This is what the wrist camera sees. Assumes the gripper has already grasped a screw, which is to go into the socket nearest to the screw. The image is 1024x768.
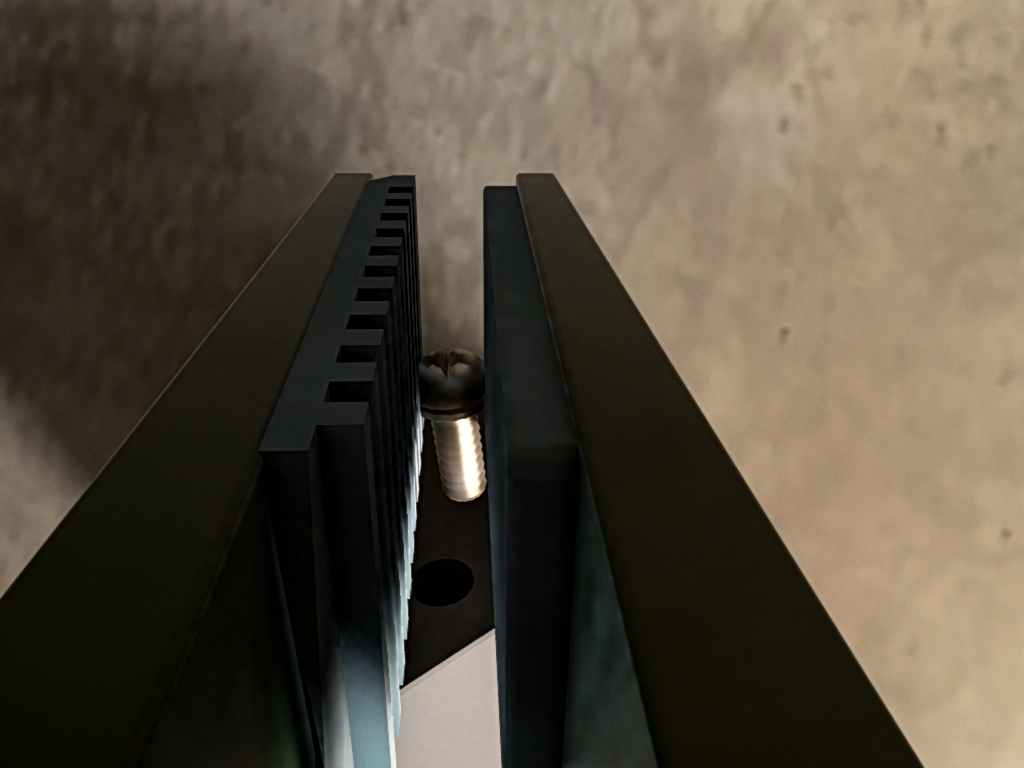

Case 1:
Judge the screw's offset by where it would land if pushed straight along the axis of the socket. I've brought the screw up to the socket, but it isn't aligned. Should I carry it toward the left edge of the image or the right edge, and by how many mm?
The left edge, 4 mm
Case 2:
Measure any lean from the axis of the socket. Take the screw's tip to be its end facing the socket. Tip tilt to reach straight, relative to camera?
4.1° toward the camera.
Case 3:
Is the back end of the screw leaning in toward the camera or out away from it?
toward
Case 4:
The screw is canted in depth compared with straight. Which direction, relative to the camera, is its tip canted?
Away from the camera
